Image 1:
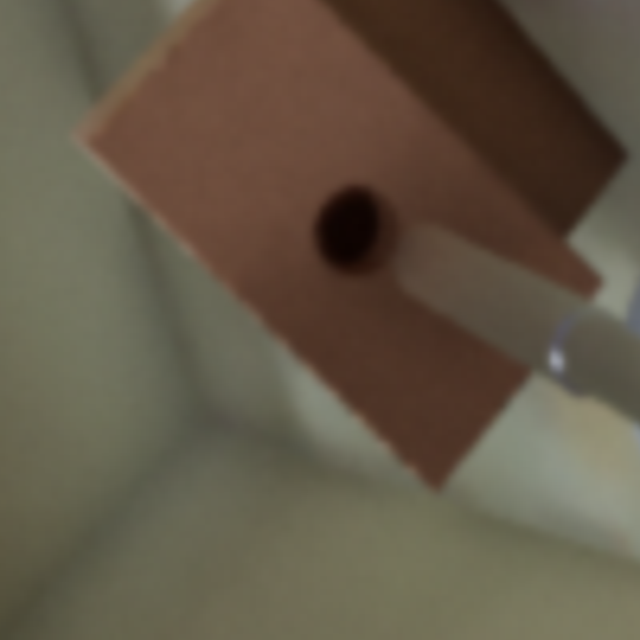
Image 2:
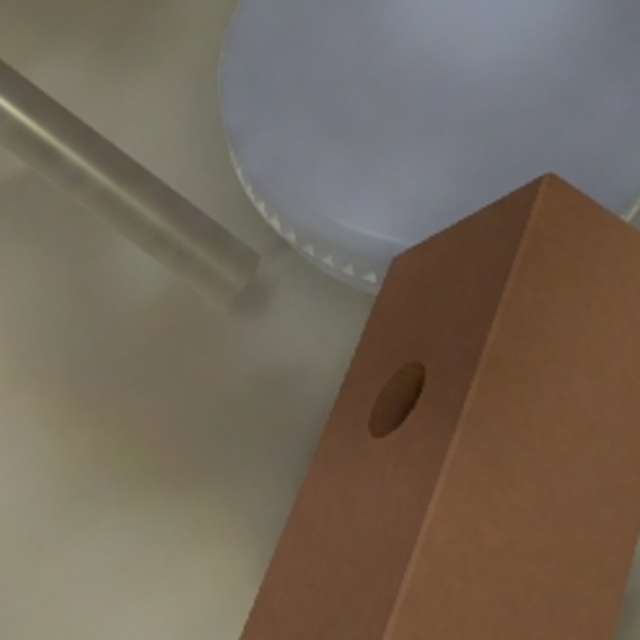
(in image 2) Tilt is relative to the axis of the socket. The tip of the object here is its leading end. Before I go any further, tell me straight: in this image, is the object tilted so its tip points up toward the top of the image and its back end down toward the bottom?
No
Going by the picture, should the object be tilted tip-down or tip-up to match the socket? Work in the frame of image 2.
tip-up
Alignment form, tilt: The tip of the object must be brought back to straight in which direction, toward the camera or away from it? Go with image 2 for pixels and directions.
The tip must be brought back 2.8° away from the camera.
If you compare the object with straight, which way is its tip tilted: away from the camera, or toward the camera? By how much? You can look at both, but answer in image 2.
Toward the camera, 2.8 degrees
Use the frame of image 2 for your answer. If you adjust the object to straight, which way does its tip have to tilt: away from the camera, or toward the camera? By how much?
Away from the camera, 2.8 degrees
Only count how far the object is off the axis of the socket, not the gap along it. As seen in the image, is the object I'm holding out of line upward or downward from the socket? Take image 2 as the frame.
upward
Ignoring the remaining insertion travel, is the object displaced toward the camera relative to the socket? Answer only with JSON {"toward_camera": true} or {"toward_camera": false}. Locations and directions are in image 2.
{"toward_camera": false}
